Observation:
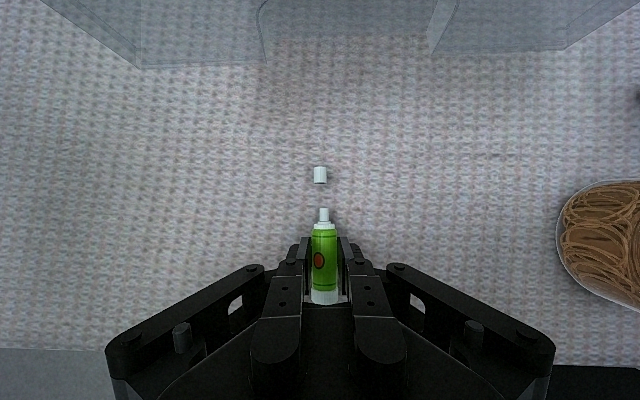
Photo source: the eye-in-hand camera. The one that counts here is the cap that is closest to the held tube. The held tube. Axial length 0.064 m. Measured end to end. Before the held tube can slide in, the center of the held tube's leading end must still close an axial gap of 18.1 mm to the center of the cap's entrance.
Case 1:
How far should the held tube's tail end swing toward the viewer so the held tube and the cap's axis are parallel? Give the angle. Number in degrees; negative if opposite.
0

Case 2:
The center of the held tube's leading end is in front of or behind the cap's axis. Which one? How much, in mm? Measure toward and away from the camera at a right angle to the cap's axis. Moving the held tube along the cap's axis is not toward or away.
Hard to tell from this view: somewhere between 13 mm in front and 13 mm behind. A closer look or another angle would help.

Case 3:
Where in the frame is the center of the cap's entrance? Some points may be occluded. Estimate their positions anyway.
(320,183)

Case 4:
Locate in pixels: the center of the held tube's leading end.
(324,208)

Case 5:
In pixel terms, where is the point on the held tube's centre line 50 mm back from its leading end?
(324,279)

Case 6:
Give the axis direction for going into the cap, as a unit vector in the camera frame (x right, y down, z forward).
[-0.01, -1.00, 0.04]

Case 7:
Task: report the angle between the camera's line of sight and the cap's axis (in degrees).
84°

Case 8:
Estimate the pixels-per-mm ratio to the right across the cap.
1.4

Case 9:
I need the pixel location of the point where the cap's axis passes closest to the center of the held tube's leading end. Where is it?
(320,208)

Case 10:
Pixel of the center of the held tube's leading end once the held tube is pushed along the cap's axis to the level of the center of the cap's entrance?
(323,182)
